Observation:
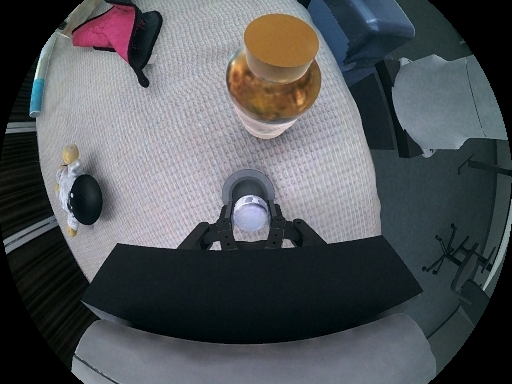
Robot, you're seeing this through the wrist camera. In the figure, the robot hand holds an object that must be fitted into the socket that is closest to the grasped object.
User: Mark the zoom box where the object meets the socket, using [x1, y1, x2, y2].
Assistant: [210, 150, 310, 250]
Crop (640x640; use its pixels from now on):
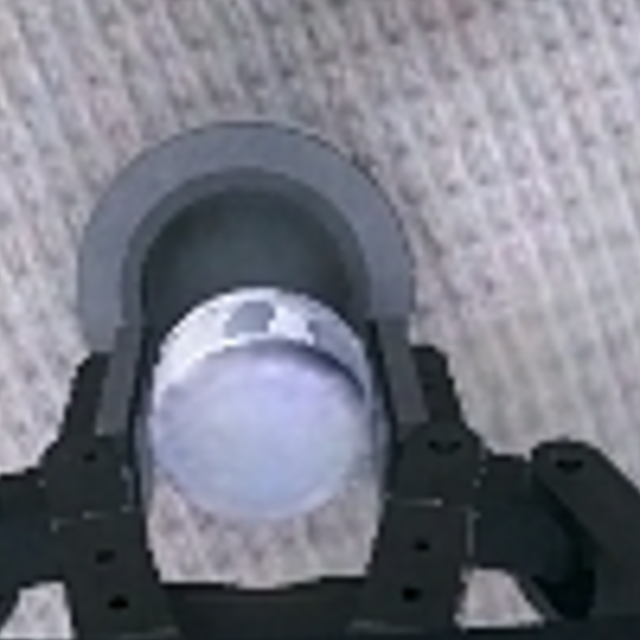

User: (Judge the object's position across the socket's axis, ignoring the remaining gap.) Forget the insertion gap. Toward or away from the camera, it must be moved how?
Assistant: Toward the camera

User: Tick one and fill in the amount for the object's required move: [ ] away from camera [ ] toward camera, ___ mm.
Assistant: Toward camera, 12.5 mm

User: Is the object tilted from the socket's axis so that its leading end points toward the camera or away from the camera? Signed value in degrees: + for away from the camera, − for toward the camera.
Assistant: -13
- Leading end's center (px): (263,385)
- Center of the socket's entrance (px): (244,293)
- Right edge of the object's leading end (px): (369,390)
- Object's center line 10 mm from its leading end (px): (262,414)
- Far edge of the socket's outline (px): (238,392)
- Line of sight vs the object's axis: 31°
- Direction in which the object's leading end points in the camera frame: [-0.01, -0.43, 0.90]

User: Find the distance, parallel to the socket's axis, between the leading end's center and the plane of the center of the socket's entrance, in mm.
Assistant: Hard to tell from nearly end-on: roughly 7 to 30 mm. A side view would help.
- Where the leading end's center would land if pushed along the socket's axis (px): (263,354)
